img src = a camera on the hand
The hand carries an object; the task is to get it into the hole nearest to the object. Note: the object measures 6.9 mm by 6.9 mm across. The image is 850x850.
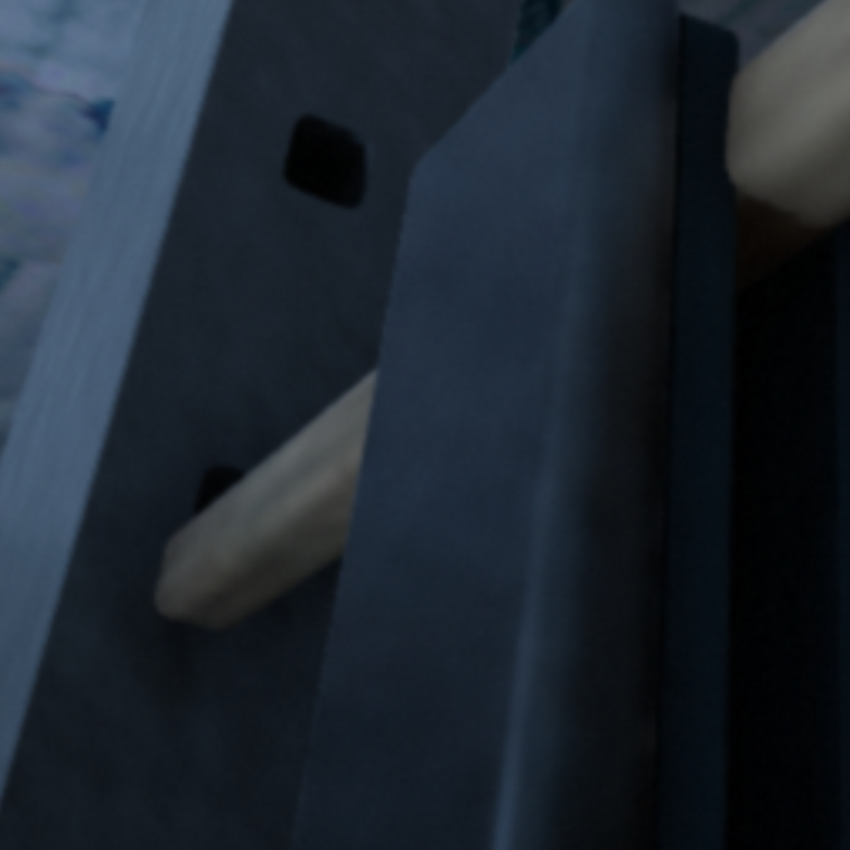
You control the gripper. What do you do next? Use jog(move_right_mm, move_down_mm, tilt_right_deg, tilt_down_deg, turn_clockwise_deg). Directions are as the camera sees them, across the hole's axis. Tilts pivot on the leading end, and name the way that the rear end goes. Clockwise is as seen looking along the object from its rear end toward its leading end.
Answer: jog(3.7, -6.7, 0, 0, 2)

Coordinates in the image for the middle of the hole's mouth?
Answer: (241, 518)

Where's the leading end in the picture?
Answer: (194, 587)

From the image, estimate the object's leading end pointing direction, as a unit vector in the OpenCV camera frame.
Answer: [-0.50, 0.38, 0.78]

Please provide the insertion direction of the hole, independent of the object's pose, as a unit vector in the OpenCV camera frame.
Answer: [-0.50, 0.37, 0.78]

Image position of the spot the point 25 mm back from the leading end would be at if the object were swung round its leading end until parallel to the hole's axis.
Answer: (309, 505)
